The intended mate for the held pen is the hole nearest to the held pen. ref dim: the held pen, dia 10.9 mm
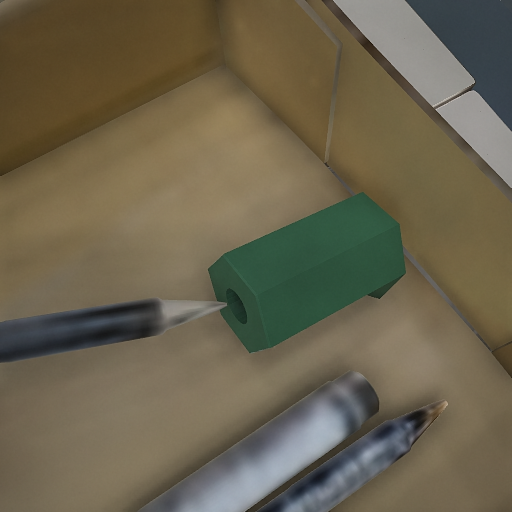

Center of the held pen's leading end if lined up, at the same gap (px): (233, 307)
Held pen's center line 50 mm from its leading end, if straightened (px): (65, 384)
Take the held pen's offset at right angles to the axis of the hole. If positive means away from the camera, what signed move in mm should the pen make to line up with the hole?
-4.5 mm
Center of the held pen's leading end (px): (226, 304)
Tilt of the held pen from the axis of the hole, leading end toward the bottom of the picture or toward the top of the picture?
Down
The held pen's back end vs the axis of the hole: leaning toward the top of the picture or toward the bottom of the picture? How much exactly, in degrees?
Up, 16°
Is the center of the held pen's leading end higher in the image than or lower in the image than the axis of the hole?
Higher
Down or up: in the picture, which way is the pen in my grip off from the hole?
up
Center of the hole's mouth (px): (236, 306)
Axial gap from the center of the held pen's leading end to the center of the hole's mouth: 0.9 mm
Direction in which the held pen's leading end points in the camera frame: [0.92, -0.13, 0.37]
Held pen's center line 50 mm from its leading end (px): (50, 334)
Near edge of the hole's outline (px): (242, 303)
